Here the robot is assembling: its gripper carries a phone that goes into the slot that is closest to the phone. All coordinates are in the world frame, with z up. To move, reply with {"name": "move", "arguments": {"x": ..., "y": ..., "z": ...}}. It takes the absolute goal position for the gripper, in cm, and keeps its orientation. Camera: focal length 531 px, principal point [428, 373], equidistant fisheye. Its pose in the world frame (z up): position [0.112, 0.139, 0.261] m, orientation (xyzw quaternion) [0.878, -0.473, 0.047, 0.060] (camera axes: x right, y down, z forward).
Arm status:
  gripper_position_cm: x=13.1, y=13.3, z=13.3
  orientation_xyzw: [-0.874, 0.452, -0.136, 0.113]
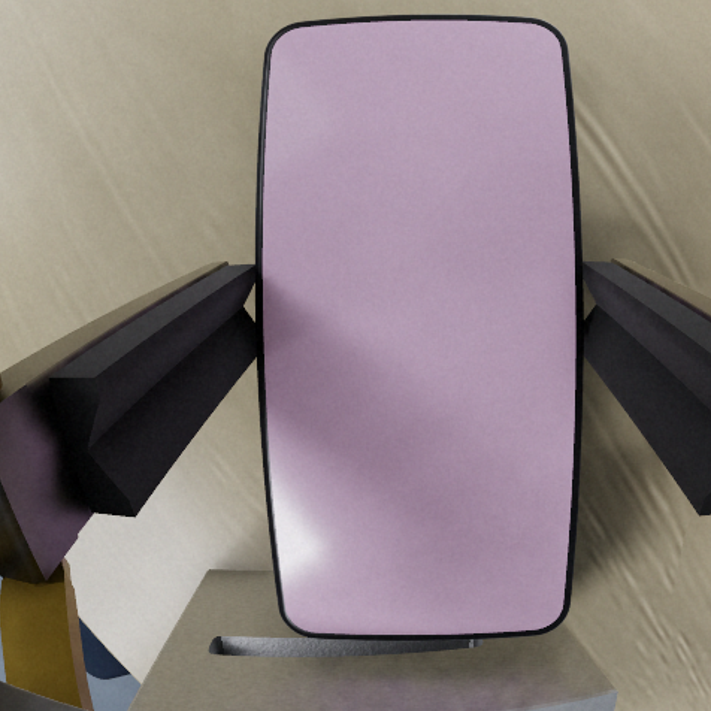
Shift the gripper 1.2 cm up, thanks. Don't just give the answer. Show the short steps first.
Now at x=13.1, y=13.3, z=13.3
Move by x=0.0, y=0.0, z=1.2
x: 13.1 + 0.0 = 13.1
y: 13.3 + 0.0 = 13.3
z: 13.3 + 1.2 = 14.5
Answer: {"name": "move", "arguments": {"x": 13.1, "y": 13.3, "z": 14.5}}
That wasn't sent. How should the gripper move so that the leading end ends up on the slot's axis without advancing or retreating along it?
{"name": "move", "arguments": {"x": 11.9, "y": 15.0, "z": 12.5}}
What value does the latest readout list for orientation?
[-0.874, 0.452, -0.136, 0.113]
